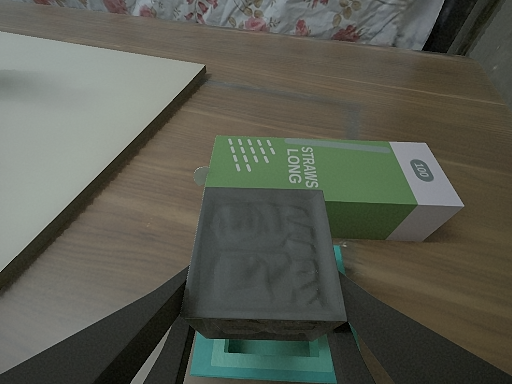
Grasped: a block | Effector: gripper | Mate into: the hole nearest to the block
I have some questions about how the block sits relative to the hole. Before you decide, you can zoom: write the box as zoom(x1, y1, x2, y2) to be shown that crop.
zoom(160, 184, 360, 384)
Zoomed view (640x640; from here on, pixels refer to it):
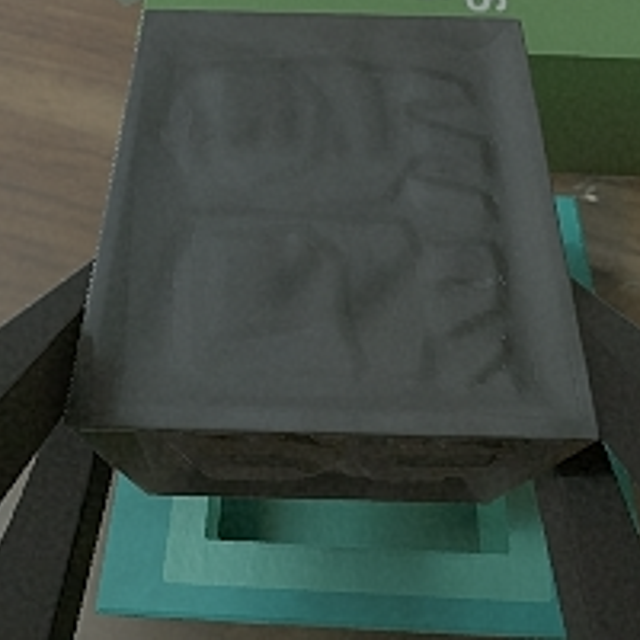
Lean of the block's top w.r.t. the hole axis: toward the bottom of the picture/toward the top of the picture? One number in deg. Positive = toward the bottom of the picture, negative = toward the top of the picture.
1
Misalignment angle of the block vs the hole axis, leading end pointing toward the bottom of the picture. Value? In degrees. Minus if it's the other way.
-1
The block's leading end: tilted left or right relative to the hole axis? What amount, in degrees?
0°
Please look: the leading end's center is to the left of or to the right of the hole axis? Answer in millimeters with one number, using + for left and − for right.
8
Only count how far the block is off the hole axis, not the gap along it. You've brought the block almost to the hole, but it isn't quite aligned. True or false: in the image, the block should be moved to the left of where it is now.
False
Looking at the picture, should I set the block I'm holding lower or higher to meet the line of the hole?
lower
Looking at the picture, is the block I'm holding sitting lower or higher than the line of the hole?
higher
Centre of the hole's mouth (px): (356, 383)
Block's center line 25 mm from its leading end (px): (324, 270)
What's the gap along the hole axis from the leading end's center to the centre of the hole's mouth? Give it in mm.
Can't tell exactly from nearly end-on: about 18 to 36 mm. A look from the side would settle it.
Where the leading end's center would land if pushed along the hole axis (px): (316, 362)
